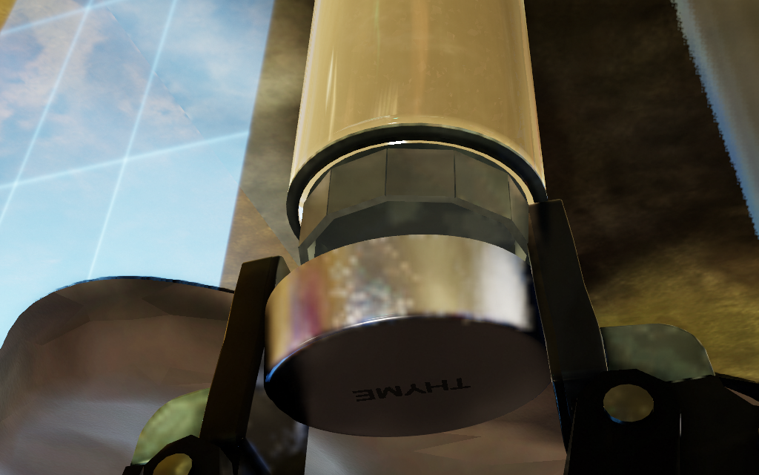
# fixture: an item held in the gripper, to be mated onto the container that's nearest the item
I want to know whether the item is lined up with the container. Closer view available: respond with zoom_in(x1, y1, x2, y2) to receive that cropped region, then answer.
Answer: zoom_in(220, 10, 680, 470)
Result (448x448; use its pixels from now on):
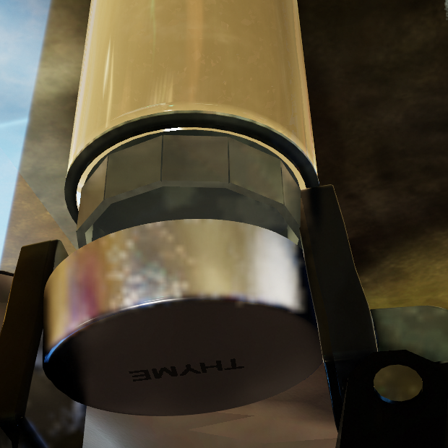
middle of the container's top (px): (190, 252)
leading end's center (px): (179, 294)
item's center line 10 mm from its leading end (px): (185, 351)
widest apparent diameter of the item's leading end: 272 px
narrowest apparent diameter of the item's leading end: 131 px
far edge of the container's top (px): (188, 309)
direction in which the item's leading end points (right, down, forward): [-0.07, -0.82, 0.56]
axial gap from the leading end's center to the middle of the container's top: 6.2 mm
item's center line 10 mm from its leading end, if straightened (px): (178, 351)
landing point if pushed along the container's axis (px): (180, 262)
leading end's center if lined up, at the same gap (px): (189, 284)
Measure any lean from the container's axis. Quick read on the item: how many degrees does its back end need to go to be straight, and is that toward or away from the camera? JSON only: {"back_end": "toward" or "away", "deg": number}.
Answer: {"back_end": "toward", "deg": 2}
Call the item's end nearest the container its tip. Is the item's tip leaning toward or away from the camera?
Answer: It's leaning toward the camera.
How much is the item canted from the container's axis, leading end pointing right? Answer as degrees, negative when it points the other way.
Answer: -6
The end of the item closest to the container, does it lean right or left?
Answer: It leans left.
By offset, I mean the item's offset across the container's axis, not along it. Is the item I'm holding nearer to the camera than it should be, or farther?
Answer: It's farther than it should be.
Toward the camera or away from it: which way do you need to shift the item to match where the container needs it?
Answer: Toward
